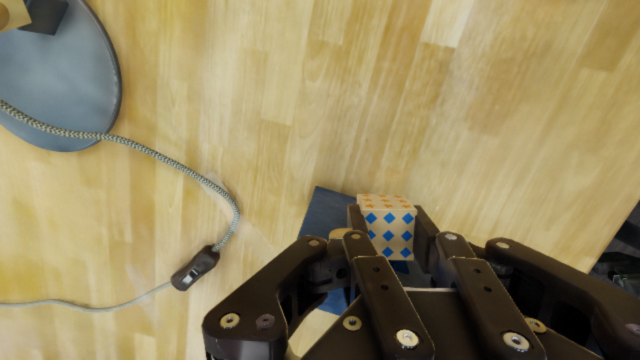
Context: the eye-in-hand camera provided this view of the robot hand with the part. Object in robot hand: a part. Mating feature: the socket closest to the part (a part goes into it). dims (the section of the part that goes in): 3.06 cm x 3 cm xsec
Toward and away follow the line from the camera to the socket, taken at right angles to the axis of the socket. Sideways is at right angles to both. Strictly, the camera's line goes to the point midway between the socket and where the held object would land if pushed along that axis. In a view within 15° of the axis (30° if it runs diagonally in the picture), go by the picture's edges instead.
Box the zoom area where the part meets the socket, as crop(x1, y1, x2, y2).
crop(310, 170, 470, 330)
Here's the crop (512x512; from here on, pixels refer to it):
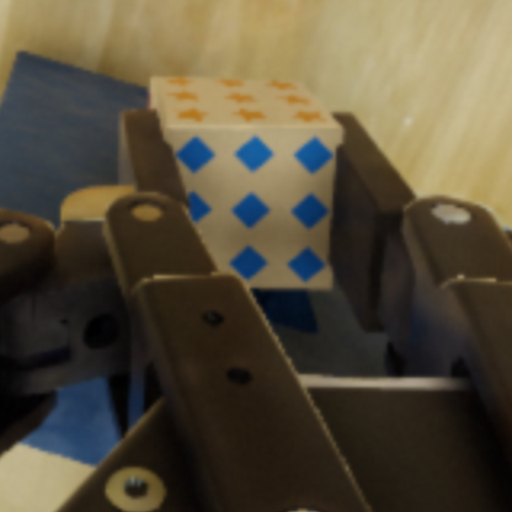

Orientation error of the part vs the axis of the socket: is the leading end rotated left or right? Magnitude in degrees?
16 degrees right

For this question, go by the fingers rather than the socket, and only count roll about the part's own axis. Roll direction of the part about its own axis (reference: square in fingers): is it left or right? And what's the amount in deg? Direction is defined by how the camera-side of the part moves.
1 degree right

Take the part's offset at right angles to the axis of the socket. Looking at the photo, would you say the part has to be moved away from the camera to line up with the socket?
Yes

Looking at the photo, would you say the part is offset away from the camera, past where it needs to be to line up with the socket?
No

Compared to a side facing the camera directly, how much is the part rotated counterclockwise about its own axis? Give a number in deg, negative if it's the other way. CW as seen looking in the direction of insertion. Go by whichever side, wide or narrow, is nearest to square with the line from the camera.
+12

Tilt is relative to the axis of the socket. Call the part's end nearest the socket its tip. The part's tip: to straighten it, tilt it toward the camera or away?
Away, by 3°.

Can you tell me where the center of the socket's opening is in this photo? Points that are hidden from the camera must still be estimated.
(225, 260)

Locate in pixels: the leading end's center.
(229, 253)

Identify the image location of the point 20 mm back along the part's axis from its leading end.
(237, 153)

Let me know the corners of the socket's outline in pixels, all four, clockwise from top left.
(145, 195), (292, 239), (320, 337), (147, 284)

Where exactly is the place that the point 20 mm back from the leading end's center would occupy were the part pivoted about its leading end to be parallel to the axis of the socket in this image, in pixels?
(267, 164)

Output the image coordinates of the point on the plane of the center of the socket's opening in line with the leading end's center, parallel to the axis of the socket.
(220, 275)
